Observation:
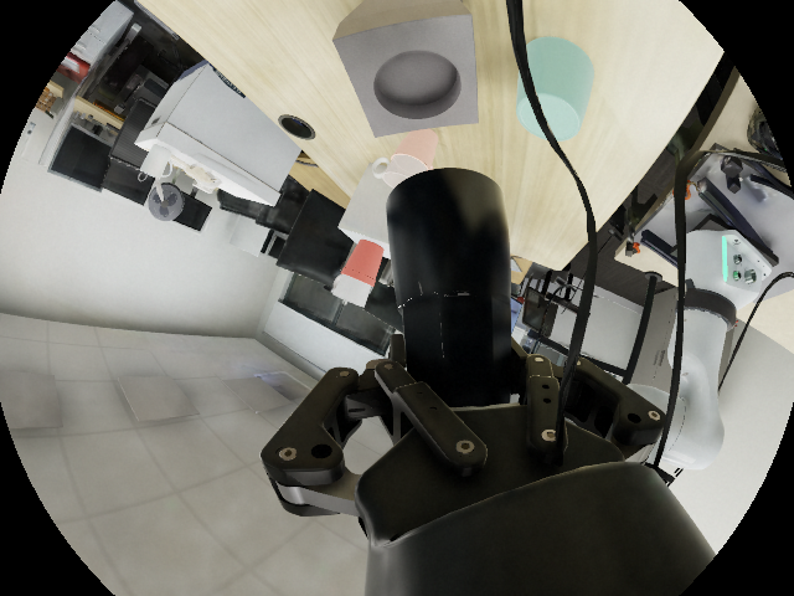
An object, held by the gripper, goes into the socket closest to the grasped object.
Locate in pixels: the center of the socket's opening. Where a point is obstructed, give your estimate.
[417, 87]
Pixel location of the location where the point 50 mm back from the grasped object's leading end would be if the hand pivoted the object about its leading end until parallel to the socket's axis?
[453, 278]
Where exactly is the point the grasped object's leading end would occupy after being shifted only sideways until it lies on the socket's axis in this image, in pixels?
[431, 198]
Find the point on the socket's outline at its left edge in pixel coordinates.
[374, 94]
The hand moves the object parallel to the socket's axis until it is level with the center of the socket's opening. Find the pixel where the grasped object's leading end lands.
[428, 95]
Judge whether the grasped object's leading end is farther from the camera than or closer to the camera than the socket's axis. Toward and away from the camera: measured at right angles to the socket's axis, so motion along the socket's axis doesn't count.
Farther
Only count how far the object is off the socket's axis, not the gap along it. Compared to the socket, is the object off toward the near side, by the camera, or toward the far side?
Toward the far side, 10.8 mm.
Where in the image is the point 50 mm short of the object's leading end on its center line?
[452, 278]
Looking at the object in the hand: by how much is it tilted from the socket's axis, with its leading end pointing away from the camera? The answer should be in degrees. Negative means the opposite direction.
0.3
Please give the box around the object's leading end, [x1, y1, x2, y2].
[386, 166, 504, 235]
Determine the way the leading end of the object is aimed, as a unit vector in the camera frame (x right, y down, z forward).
[-0.01, -0.96, 0.28]
